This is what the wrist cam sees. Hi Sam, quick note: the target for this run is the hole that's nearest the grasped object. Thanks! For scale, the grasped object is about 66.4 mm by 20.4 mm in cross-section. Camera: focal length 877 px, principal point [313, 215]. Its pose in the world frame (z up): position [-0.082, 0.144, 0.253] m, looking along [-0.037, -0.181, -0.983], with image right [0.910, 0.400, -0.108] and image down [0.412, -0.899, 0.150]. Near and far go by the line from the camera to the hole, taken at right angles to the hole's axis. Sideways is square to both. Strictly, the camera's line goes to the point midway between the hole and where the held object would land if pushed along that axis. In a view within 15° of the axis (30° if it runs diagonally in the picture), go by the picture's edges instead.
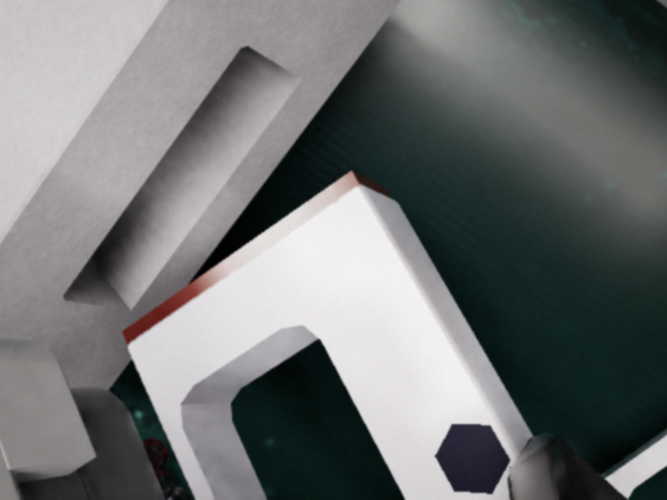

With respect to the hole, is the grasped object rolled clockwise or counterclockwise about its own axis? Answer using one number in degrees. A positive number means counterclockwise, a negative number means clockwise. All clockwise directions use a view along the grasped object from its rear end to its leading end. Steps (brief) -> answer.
Across its leading end, its midline runs from [147, 332] to [369, 179]
Matched to the hole, that would run from [151, 333] to [366, 178]
So it's rolled about 3° clockwise
Answer: -3
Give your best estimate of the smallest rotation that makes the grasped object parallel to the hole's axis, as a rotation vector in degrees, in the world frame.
[-11, -3, 15]
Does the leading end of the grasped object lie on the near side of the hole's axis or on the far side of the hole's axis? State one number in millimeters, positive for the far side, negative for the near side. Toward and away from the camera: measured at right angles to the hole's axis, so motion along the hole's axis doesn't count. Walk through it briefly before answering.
Leading end at [253, 259], hole at [182, 187]
Gap along the axis ≈ 16.5 mm
Pushed straight in, it lands at [212, 216]
Its miss has a component of 41.0 px to the far side
Scale that way ≈ 2.67 px/mm
Offset = 41.0 / 2.67 = 15.4 mm
Answer: 15.4
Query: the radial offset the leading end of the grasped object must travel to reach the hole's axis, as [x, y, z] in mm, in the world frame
[-6.7, 5.9, 12.5]
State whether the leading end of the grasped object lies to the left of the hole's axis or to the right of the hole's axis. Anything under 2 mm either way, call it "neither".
neither
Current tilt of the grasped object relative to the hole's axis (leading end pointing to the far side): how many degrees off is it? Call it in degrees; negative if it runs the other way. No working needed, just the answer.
-11
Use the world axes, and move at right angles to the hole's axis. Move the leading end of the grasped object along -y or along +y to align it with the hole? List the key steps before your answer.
Move right ≈ -0.7 mm, along [0.39, 0.88, -0.26]
Move to the far side ≈ -15.4 mm, along [0.42, -0.42, -0.80]
y: -0.7 × 0.88 + -15.4 × -0.42 = 5.9 mm
Answer: +y
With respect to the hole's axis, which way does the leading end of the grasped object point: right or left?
right
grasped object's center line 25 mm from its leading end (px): [301, 357]
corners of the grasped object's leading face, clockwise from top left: [121, 331], [351, 170], [385, 187], [170, 334]
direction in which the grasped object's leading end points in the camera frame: [-0.44, -0.82, 0.36]
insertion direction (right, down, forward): [-0.61, -0.60, 0.52]
